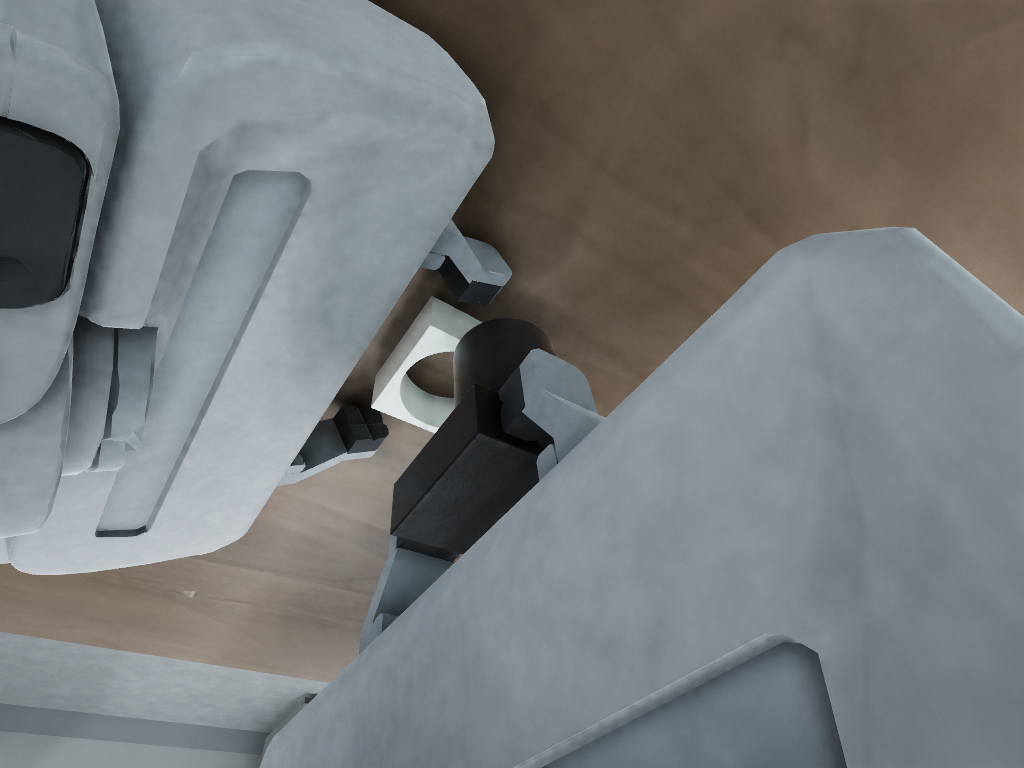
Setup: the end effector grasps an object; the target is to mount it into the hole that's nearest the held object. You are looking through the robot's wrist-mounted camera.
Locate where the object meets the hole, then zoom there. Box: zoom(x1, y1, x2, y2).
zoom(340, 160, 740, 560)
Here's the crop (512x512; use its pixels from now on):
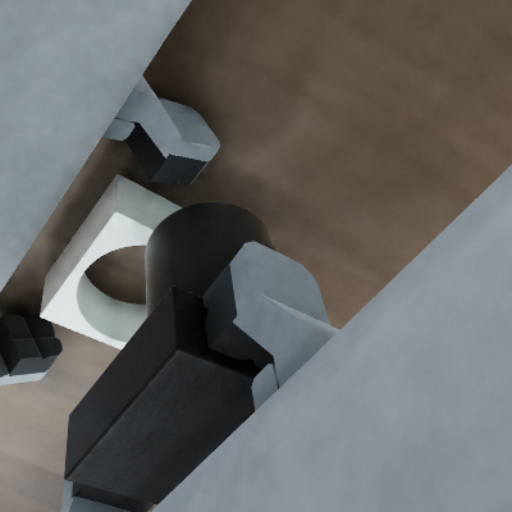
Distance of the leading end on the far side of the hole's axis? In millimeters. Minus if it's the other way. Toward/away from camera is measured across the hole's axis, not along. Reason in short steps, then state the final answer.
Leading end at [209, 254], hole at [144, 297]
Gap along the axis ≈ 9.7 mm
Pushed straight in, it lands at [207, 233]
Its miss has a component of 60.8 px toward the camera
Scale that way ≈ 2.58 px/mm
Offset = 60.8 / 2.58 = 23.6 mm
So: -23.6
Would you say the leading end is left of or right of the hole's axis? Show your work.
Leading end at [209, 254], hole at [144, 297]
Gap along the axis ≈ 9.7 mm
Pushed straight in, it lands at [207, 233]
Its miss has a component of 66.8 px right
Scale that way ≈ 3.36 px/mm
Offset = 66.8 / 3.36 = 19.9 mm
So: Right
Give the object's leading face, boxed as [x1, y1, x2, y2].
[145, 201, 274, 301]
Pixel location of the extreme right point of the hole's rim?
[210, 293]
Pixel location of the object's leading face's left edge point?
[145, 258]
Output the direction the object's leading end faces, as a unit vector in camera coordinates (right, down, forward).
[-0.10, -0.66, 0.74]
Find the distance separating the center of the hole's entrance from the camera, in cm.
21.9 cm
